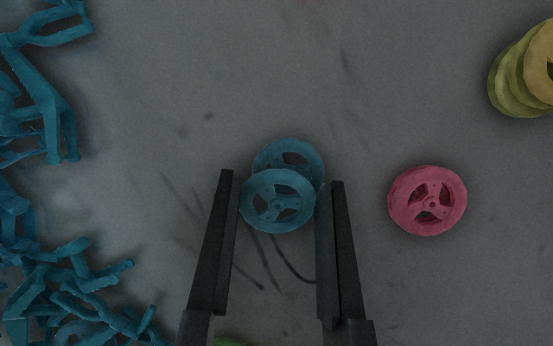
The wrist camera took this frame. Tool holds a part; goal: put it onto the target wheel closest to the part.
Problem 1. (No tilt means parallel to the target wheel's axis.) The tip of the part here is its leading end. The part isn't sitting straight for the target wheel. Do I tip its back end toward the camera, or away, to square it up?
Toward
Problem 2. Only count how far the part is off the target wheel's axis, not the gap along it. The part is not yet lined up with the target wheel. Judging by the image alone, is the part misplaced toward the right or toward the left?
Toward the left
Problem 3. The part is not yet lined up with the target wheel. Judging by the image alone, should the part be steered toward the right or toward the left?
Toward the right
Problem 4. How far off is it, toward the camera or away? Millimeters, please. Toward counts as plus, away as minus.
-7.2 mm
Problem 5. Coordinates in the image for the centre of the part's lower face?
(276, 198)
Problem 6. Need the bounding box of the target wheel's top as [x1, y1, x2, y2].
[253, 140, 323, 208]
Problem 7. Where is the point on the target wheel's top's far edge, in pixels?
(292, 209)
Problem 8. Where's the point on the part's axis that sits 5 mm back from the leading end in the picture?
(277, 206)
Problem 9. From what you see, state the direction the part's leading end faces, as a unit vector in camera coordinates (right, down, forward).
[-0.03, -0.53, 0.85]
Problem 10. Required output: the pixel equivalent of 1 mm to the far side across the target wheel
2.3
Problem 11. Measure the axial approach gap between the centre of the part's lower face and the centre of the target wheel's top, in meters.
0.0066 m
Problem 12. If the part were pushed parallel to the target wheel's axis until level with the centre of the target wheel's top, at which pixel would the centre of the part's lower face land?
(276, 193)
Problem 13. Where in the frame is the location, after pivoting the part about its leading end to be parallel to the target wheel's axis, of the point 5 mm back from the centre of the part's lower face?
(277, 203)
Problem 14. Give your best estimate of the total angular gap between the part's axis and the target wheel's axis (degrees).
17.3 deg
